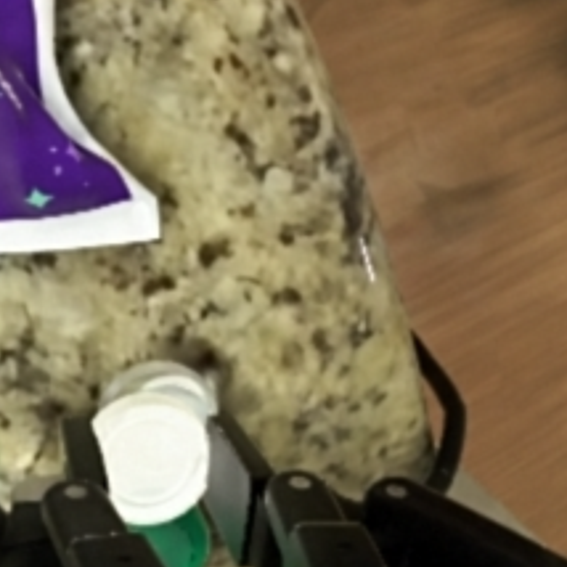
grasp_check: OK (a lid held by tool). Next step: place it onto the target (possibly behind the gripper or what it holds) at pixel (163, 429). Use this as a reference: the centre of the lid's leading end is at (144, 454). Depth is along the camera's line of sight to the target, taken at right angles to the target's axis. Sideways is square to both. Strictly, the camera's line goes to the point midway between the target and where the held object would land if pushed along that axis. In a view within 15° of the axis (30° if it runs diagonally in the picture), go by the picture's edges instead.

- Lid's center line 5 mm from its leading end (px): (148, 462)
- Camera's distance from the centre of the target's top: 18.2 cm
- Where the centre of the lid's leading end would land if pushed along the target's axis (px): (139, 440)
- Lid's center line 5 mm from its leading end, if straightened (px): (148, 463)

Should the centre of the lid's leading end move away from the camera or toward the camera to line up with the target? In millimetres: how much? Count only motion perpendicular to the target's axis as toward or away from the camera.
0.0 mm

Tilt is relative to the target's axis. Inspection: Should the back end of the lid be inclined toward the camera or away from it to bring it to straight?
The back end should be inclined 5° away from the camera.

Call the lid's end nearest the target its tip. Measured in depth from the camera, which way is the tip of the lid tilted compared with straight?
Away from the camera
